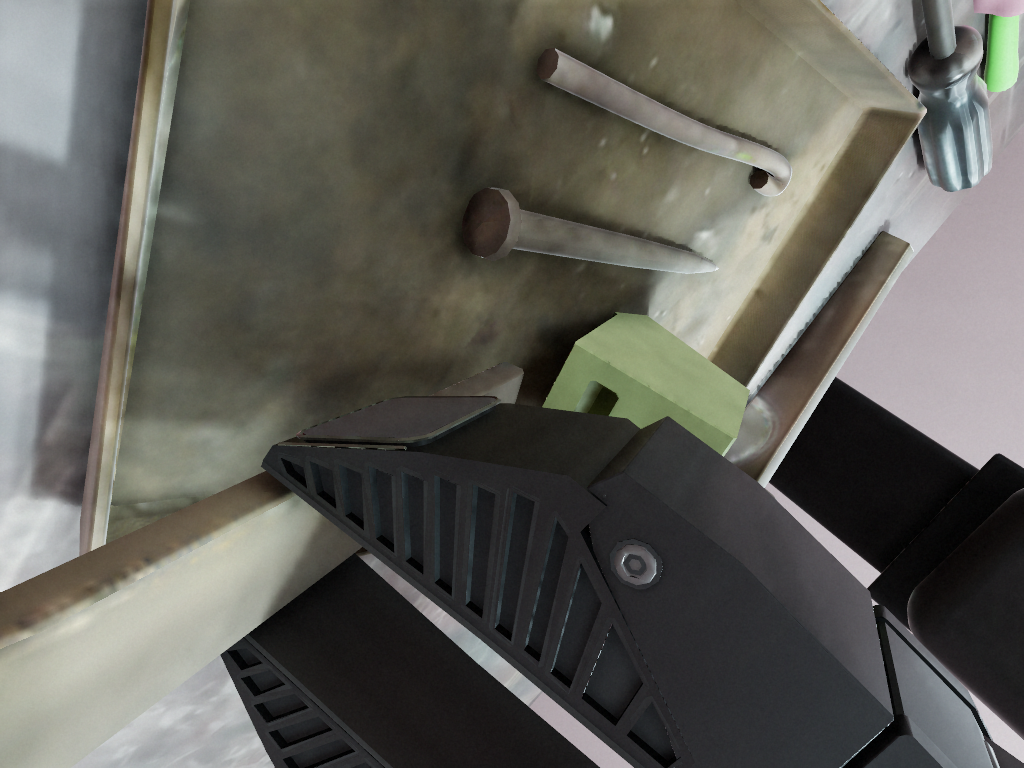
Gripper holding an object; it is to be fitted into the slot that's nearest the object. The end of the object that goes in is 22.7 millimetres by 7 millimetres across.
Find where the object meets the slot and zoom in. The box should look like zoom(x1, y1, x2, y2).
zoom(390, 230, 690, 530)
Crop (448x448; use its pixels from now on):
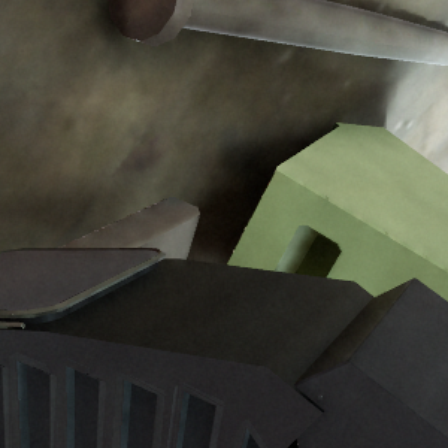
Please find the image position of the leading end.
(170, 255)
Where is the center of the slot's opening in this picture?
(292, 288)
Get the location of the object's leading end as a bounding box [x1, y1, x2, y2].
[138, 193, 205, 315]
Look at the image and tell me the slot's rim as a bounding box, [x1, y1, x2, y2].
[243, 221, 343, 351]
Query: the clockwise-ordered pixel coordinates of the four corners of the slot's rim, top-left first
(301, 221), (343, 247), (283, 351), (243, 326)
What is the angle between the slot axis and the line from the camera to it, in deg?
26.2°
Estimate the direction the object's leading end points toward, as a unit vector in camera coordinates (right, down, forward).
[0.40, -0.23, 0.89]
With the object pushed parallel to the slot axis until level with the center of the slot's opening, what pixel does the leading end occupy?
(195, 238)
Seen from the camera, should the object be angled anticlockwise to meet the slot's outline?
No
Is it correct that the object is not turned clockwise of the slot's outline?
Yes
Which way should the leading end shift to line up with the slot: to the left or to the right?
right
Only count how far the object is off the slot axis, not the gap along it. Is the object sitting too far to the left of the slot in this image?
Yes
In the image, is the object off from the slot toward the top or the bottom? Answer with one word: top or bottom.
top
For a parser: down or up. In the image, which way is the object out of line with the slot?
up
